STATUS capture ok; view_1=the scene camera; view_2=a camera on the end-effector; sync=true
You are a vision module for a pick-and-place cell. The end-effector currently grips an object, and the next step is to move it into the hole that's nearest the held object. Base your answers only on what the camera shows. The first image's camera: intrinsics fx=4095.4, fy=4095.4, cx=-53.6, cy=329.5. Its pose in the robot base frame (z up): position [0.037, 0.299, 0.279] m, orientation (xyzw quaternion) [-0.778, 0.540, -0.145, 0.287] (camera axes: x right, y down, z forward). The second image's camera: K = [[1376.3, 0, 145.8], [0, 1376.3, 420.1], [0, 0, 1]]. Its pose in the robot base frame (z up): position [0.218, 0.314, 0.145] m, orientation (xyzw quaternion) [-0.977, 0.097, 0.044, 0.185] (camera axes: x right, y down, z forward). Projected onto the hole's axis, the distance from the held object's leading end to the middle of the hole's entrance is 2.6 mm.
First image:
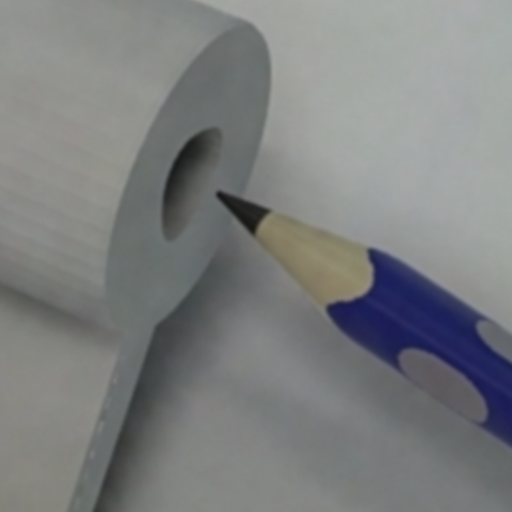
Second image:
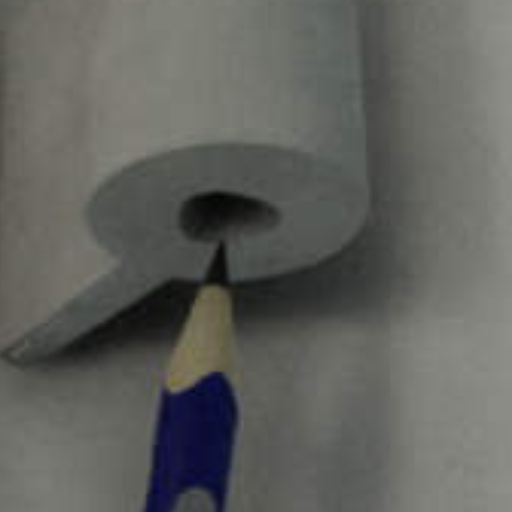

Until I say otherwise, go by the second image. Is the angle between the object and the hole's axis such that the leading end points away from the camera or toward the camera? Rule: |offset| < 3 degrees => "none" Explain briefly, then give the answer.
If it were straight, the object would be seen about 62° from end-on
It's seen about 66° from end-on
Its tail end leans 66 - 62 = 4° away from the camera, so its leading end points toward the camera
Answer: Toward

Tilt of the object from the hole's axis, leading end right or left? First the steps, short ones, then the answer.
Leading end at [222, 242]
20 mm back along its center line: [189, 451]
If it were straight, that would be at [228, 448]
The difference has a component of 39.2 px left
At about 11.55 px/mm, that's 39.2 / 11.55 = 3.4 mm
Its tail end leans asin(3.4 / 20) = 10° that way, so its leading end points right
Answer: Right

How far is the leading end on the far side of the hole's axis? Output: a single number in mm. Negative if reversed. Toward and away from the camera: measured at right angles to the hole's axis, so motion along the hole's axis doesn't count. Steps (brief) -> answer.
The second image: leading end at [222, 242], hole at [225, 218]
The first image: leading end at [217, 193], hole at [189, 180]
Let g be the gap along the axis, d the offset away from the second image's camera, and s the offset to the right in the second image
s ≈ -0.3 mm
In the second image it looks 2.1 mm out along the axis: 0.87 g + 0.49 d = 2.1
In the first image it looks 0.0 mm across the axis (down is positive): 0.61 d - 0.79 s = 0.0
Solving: g = 2.6 mm, d = -0.4 mm
Answer: -0.4
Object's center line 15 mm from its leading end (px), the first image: [370, 295]
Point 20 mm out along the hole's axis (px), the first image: [419, 277]
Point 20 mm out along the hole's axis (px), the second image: [231, 421]
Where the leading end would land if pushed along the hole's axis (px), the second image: [222, 216]
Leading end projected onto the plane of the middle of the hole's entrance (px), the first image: [187, 180]

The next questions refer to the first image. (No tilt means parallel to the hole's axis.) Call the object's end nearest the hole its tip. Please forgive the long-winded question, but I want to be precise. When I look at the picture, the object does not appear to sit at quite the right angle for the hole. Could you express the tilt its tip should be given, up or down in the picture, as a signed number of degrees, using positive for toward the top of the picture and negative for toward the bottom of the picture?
-10°
